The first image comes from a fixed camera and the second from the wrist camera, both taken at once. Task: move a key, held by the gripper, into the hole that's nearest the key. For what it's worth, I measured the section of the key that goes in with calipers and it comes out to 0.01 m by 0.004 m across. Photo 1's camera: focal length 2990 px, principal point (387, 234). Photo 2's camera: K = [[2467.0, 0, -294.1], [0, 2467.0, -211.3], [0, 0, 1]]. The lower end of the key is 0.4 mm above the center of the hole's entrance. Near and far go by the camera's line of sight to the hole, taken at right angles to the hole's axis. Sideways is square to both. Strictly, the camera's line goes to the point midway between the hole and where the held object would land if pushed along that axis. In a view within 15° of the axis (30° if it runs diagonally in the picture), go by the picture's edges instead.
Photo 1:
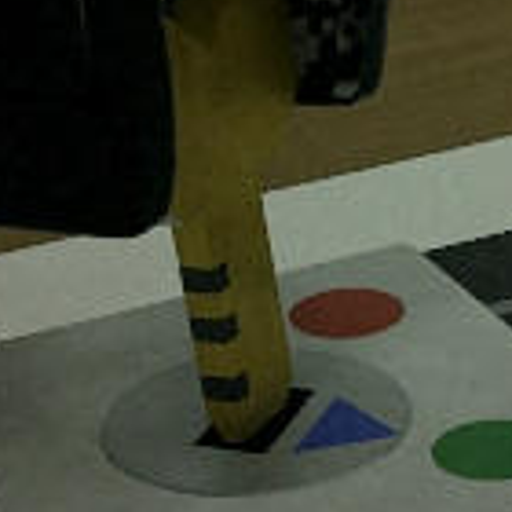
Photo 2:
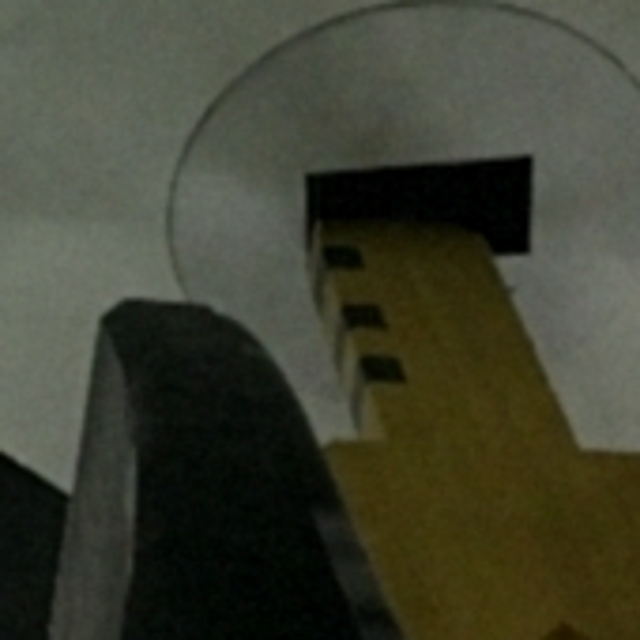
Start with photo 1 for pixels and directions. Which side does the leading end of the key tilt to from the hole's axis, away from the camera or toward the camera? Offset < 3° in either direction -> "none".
none
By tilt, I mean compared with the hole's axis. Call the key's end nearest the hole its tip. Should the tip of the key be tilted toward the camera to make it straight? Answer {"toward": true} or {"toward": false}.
{"toward": false}
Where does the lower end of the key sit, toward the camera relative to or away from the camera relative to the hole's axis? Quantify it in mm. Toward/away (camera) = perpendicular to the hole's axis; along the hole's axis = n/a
Toward, 2.2 mm
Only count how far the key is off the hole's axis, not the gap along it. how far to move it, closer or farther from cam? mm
farther, 2.2 mm
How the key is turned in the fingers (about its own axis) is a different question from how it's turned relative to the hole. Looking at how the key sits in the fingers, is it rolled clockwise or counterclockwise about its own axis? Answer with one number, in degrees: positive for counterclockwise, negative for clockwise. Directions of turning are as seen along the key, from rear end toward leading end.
3
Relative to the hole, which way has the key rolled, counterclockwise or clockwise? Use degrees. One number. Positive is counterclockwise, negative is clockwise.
-8
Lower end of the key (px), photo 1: (255, 424)
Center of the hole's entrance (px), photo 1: (255, 417)
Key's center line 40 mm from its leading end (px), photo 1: (183, 26)
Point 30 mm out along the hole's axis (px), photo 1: (230, 125)
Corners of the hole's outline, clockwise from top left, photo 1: (251, 385), (308, 392), (261, 450), (201, 443)
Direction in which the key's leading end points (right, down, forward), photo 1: [0.15, 0.91, 0.38]
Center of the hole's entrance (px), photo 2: (418, 213)
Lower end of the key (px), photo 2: (385, 232)
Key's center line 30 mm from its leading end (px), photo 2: (512, 558)
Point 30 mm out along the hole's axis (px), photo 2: (554, 580)
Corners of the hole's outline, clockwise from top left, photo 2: (316, 181), (522, 164), (520, 246), (317, 262)
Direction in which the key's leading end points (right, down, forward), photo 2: [0.05, -0.36, 0.93]
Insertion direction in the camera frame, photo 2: [0.04, -0.45, 0.89]
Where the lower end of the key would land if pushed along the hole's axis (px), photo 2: (383, 228)
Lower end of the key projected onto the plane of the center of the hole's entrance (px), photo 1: (256, 428)
